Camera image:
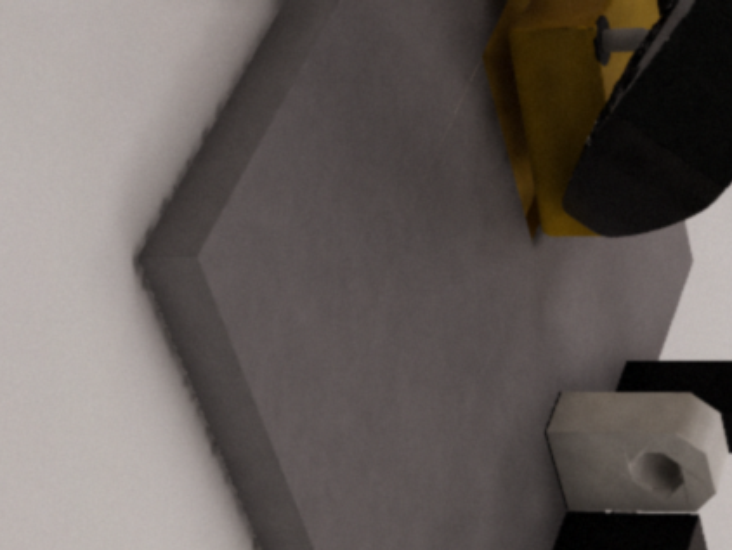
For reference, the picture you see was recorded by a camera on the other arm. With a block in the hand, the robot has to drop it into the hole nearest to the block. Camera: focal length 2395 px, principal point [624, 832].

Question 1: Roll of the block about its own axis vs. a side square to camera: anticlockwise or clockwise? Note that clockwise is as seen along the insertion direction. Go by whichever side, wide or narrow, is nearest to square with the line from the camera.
anticlockwise
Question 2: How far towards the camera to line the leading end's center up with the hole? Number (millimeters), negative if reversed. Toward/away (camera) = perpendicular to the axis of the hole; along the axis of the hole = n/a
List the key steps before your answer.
Leading end at [554, 91], hole at [538, 90]
Gap along the axis ≈ 3.5 mm
Pushed straight in, it lands at [539, 91]
Its miss has a component of 0.9 px further from the camera
Scale that way ≈ 1.54 px/mm
Offset = 0.9 / 1.54 = 0.6 mm
Answer: 0.6
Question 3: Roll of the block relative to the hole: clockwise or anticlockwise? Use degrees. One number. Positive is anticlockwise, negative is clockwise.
-11
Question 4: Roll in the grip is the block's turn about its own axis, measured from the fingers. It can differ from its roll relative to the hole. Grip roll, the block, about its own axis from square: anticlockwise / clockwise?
clockwise
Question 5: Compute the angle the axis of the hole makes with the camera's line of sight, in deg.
70
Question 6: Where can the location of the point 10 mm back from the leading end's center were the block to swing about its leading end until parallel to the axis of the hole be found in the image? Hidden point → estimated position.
[598, 89]
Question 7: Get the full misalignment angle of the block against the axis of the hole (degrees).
1
